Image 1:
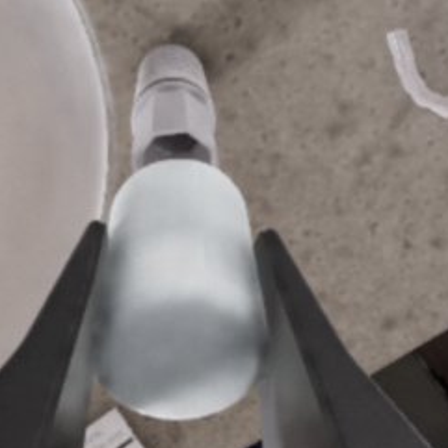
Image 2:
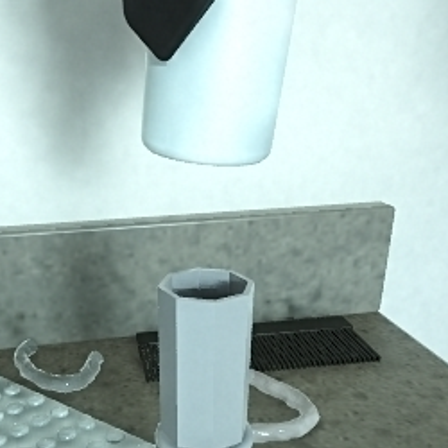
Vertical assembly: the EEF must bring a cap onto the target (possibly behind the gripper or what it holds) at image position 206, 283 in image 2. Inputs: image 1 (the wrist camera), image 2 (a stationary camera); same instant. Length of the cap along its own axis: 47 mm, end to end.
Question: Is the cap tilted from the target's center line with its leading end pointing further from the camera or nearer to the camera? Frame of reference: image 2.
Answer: Further
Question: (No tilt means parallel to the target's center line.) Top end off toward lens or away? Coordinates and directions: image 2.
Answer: toward
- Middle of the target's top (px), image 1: (175, 169)
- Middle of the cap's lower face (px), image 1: (179, 215)
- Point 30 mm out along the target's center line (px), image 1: (178, 214)
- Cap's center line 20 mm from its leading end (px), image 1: (179, 266)
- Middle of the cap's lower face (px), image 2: (204, 152)
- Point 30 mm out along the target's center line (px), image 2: (207, 162)
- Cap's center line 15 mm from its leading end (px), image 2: (212, 82)
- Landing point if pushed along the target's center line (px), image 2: (203, 283)
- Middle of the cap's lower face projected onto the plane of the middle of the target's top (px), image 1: (176, 166)
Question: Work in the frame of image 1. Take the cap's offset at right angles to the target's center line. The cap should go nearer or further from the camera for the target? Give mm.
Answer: Further, 1 mm.
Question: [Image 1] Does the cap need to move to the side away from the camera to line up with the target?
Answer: Yes
